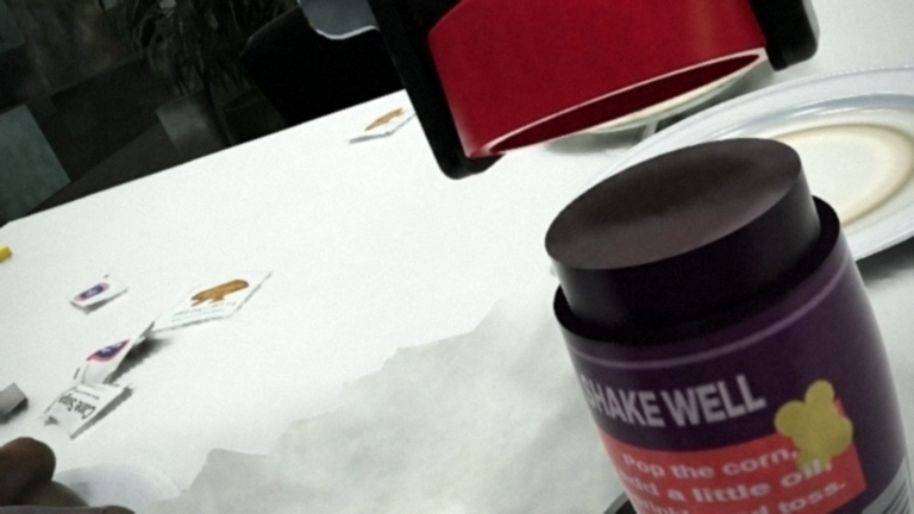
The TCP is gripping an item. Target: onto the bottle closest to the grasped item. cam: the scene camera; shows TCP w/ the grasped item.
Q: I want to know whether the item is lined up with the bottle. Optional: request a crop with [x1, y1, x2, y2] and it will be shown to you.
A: [350, 0, 860, 510]
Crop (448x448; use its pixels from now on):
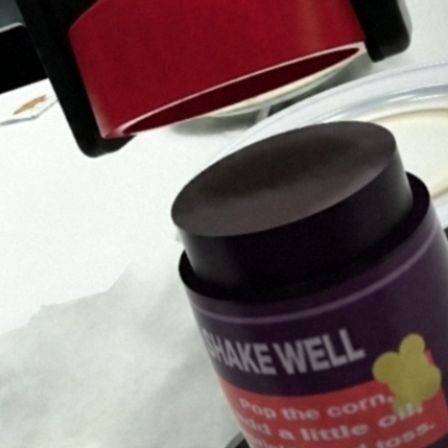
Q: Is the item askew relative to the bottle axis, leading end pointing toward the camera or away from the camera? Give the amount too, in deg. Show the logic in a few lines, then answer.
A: If it were straight, the item would be seen about 73° from end-on
It's seen about 95° from end-on
Its rear end leans 95 - 73 = 22° away from the camera, so its leading end points toward the camera
Answer: Toward, 22 degrees
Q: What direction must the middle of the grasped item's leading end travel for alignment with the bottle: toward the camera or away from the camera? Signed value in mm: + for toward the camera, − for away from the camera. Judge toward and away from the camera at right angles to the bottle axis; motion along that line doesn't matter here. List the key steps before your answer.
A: Leading end at (238, 93), bottle at (278, 174)
Gap along the axis ≈ 17.9 mm
Pushed straight on, it lands at (271, 182)
Its miss has a component of 5.1 px toward the camera
Scale that way ≈ 2.09 px/mm
Offset = 5.1 / 2.09 = 2.4 mm
Answer: -2.4
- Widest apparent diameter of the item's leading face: 294 px
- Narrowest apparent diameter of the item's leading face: 25 px
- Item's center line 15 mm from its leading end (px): (210, 10)
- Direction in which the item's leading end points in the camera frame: [0.32, 0.95, 0.00]
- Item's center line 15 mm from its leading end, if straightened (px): (208, 12)
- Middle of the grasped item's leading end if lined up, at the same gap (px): (246, 85)
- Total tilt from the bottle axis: 21 degrees
